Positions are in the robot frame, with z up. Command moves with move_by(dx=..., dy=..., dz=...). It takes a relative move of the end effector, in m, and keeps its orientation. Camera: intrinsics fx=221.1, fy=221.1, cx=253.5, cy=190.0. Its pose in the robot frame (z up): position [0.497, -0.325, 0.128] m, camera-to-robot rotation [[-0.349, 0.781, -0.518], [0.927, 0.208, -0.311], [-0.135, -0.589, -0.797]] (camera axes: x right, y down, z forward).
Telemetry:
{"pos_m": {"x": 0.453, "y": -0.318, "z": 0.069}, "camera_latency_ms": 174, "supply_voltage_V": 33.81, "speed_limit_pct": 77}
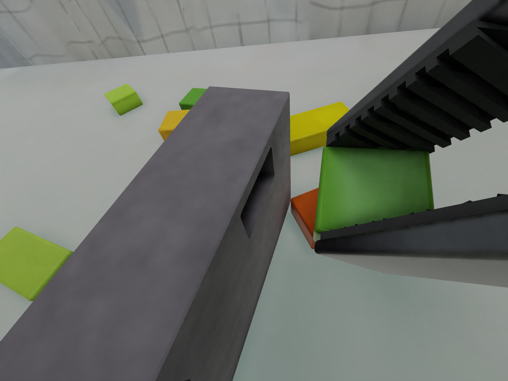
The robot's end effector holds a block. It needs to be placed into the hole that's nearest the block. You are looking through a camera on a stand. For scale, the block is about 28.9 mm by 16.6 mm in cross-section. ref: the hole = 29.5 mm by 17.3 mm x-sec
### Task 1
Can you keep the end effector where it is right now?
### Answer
move_by(dx=0.000, dy=0.000, dz=0.000)
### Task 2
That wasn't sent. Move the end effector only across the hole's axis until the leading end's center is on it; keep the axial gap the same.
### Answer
move_by(dx=0.003, dy=0.000, dz=-0.001)
